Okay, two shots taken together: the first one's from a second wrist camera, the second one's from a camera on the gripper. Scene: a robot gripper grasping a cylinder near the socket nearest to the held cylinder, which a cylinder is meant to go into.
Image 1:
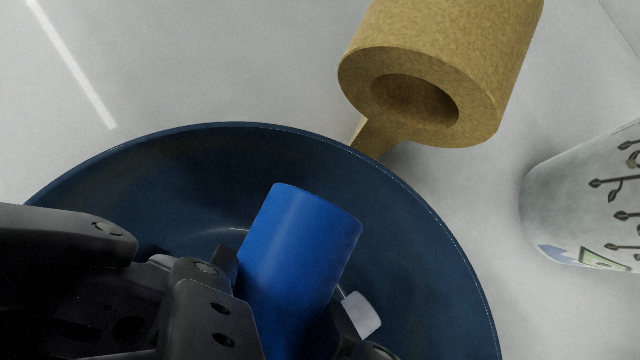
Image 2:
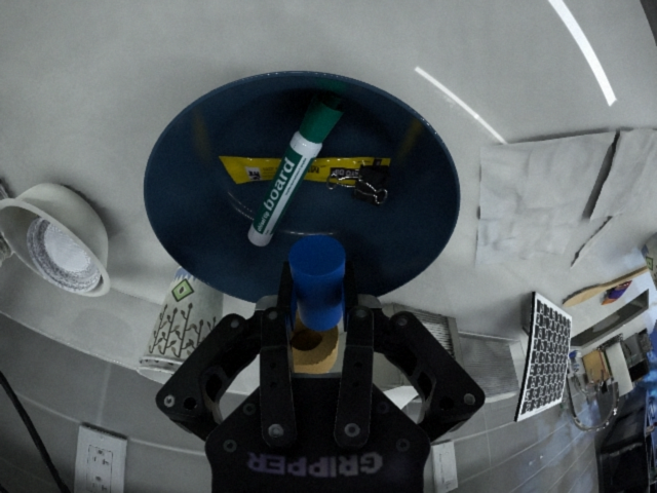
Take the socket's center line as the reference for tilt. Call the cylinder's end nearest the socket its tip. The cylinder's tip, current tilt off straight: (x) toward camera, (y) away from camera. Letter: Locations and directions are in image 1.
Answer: x

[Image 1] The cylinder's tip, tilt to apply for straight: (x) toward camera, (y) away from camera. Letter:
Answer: y

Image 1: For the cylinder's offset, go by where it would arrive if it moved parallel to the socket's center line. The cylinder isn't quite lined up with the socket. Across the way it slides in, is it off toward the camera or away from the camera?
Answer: toward

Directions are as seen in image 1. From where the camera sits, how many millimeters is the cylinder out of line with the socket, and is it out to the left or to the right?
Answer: 13.6 mm, to the left

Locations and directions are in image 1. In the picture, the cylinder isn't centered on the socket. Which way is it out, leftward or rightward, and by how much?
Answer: Leftward, 13.6 mm

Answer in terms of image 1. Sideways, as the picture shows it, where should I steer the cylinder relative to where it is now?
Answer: Further right
